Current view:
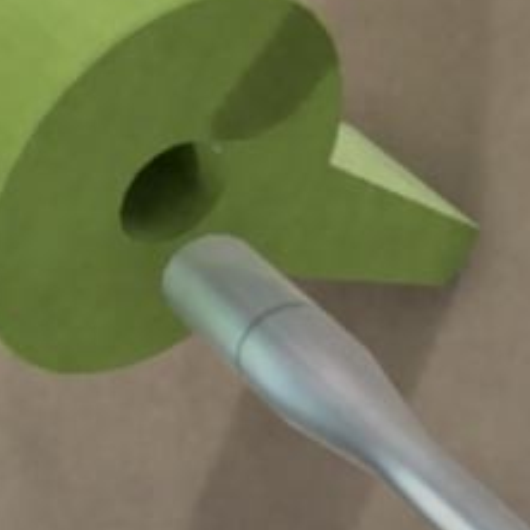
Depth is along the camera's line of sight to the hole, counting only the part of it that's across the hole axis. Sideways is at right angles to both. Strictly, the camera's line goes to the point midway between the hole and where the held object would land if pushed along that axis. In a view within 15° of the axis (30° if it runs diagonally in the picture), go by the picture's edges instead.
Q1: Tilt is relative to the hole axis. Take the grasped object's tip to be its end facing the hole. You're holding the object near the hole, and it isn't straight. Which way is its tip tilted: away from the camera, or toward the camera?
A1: away
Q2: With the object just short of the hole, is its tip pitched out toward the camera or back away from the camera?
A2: Back away from the camera
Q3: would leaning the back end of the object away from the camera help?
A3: yes
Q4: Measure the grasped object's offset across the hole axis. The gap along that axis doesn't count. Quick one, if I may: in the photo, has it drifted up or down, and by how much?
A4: Down, 6 mm
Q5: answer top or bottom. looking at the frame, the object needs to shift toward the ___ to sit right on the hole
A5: top
